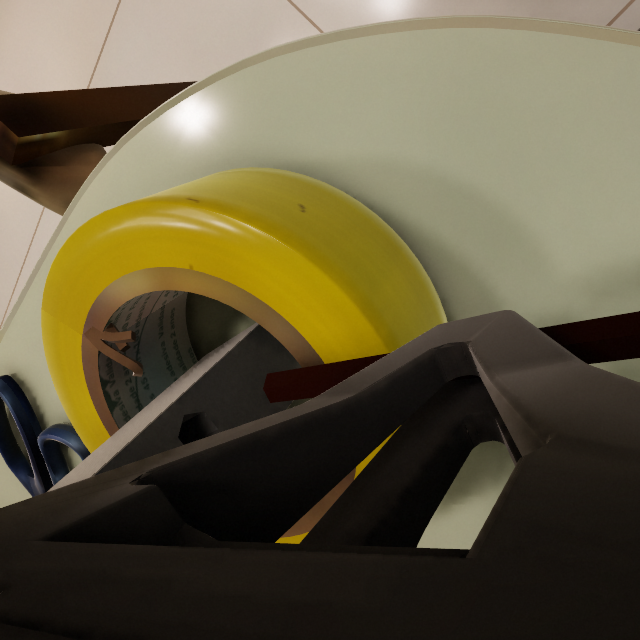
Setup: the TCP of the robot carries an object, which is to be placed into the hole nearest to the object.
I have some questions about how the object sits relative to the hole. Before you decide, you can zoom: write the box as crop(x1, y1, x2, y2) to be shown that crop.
crop(160, 290, 390, 520)
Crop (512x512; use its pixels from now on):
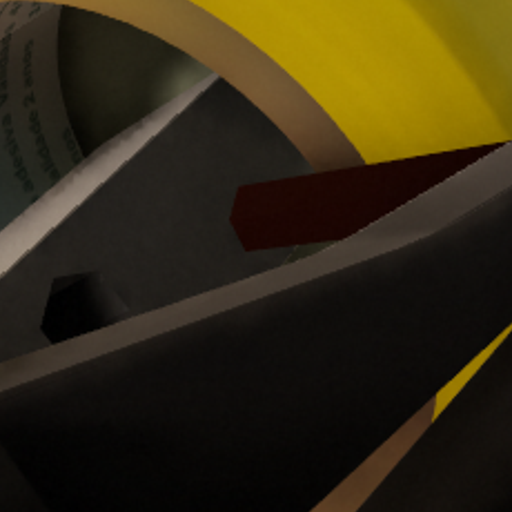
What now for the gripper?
Swing the object's back end 14 degrees toward the top of the picture, pivoting on its leading end. Shift the object 1.6 mm toward the bottom of the picture and 3.1 mm to the near side. Then push it straight in.
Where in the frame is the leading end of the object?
(253, 217)
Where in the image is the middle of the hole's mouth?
(86, 319)
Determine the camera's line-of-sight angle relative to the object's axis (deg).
49 degrees
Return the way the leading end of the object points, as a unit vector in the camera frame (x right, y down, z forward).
[-0.80, 0.18, 0.57]
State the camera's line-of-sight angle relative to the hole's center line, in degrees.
39 degrees
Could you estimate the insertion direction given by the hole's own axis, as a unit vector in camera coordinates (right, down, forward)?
[-0.72, 0.42, 0.56]
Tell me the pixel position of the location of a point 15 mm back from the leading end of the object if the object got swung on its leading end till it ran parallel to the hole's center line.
(359, 163)
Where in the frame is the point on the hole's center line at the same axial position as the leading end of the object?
(241, 241)
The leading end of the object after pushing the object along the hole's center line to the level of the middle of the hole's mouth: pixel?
(100, 296)
